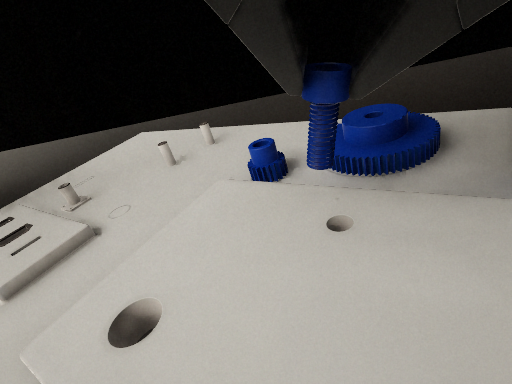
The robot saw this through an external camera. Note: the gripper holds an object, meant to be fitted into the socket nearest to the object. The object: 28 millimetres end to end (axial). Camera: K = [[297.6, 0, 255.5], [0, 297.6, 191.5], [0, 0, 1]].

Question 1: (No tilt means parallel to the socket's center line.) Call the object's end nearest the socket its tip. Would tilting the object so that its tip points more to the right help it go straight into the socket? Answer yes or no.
yes
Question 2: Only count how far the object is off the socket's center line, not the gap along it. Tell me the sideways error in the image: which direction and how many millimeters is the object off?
Left, 3 mm
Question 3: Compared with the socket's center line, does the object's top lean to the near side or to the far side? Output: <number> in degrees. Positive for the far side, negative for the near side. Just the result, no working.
-0.3
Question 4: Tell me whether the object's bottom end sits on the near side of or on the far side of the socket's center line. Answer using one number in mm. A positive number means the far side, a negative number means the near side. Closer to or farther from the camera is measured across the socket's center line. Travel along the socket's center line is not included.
0
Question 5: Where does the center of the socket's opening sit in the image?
(339, 222)
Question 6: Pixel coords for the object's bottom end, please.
(319, 163)
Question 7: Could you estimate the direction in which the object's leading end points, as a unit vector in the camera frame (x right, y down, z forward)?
[0.04, 0.85, 0.53]
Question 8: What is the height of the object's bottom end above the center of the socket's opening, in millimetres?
24 mm
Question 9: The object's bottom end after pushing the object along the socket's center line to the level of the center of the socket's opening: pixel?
(330, 223)
